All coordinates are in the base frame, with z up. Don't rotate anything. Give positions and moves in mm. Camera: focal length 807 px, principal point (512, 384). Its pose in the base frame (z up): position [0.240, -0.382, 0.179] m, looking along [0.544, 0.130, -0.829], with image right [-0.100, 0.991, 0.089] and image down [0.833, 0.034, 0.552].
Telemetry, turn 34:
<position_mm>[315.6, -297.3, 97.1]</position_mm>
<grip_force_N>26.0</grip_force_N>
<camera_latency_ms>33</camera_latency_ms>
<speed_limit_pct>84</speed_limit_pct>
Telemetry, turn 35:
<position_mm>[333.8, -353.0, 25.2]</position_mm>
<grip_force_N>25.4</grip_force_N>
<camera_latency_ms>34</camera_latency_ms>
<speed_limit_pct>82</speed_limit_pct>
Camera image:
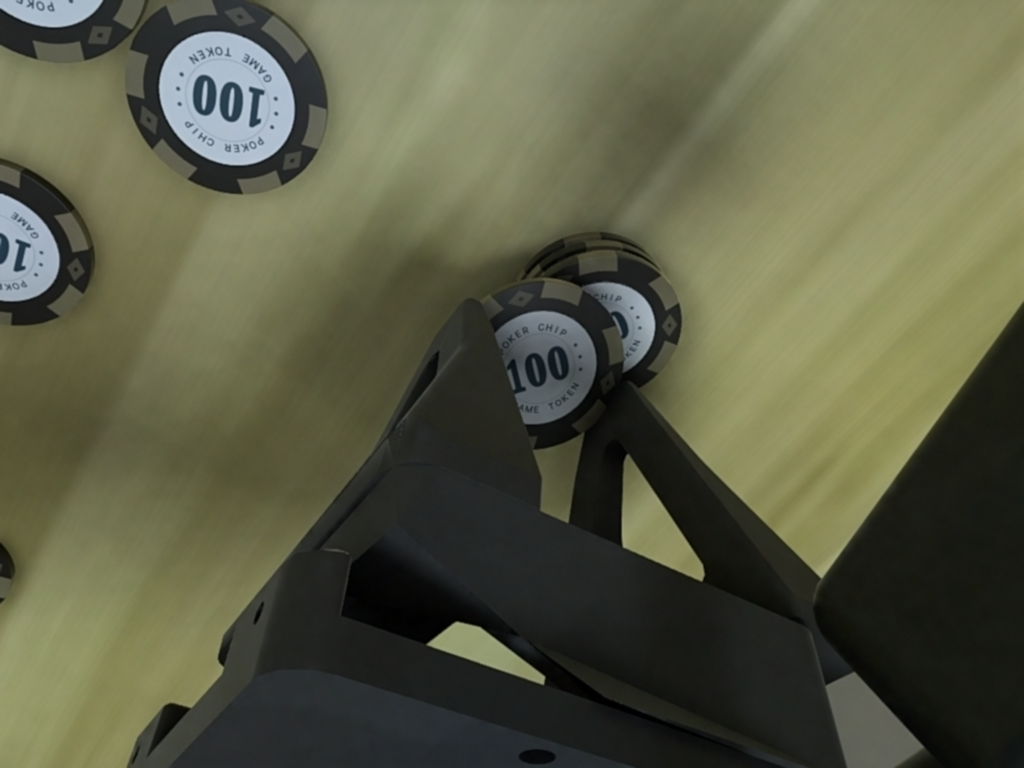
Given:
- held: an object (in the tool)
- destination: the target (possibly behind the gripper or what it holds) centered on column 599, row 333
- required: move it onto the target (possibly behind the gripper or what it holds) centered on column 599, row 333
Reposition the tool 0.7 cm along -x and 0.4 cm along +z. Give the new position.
[326.8, -353.0, 29.2]
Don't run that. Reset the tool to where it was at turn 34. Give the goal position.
[315.6, -297.3, 97.1]
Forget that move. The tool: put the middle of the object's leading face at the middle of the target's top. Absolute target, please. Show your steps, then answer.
Now at [333.8, -353.0, 25.2]
Move by [-2.2, 16.7, -11.6]
x: 333.8 - 2.2 = 331.6
y: -353.0 + 16.7 = -336.3
z: 25.2 - 11.6 = 13.6
Answer: [331.6, -336.3, 13.6]
